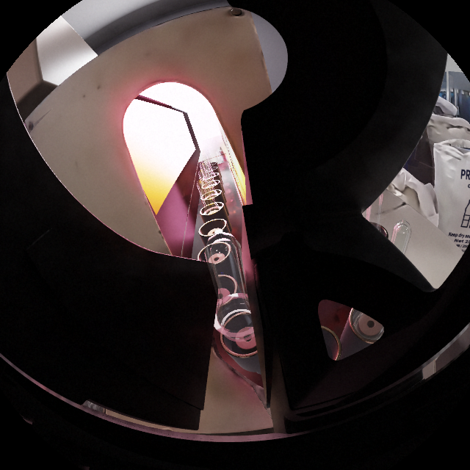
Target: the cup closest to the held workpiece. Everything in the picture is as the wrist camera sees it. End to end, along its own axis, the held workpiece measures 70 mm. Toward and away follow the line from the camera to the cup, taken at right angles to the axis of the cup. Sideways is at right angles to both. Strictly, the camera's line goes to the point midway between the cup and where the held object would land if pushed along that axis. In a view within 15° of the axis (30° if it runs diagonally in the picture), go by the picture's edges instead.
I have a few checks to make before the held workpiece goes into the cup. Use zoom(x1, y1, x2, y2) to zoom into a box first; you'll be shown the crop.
zoom(150, 180, 360, 390)
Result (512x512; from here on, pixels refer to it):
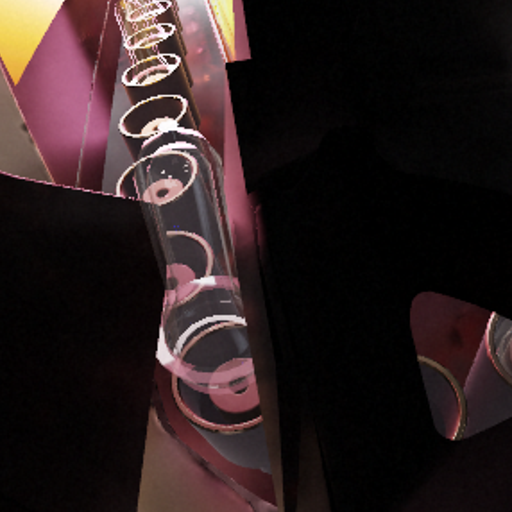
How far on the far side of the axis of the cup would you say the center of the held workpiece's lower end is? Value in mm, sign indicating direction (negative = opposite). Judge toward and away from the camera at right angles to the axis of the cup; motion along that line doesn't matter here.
-3.6
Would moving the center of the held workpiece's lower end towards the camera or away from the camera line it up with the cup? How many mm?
Away, 3.6 mm
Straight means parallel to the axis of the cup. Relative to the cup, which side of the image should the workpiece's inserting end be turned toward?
Right
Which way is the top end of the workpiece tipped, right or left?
It's tipped right.
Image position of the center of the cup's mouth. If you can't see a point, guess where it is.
(231, 373)
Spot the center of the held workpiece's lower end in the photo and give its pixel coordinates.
(220, 352)
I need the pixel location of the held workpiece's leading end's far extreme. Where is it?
(201, 319)
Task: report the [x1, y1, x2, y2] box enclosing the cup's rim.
[178, 325, 288, 424]
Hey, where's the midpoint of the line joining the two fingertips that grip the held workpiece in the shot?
(193, 217)
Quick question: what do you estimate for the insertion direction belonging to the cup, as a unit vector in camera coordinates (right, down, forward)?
[0.27, 0.79, 0.55]
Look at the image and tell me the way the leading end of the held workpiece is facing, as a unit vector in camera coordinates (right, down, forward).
[0.14, 0.83, 0.53]
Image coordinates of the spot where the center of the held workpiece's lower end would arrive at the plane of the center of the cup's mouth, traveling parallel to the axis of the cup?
(237, 382)
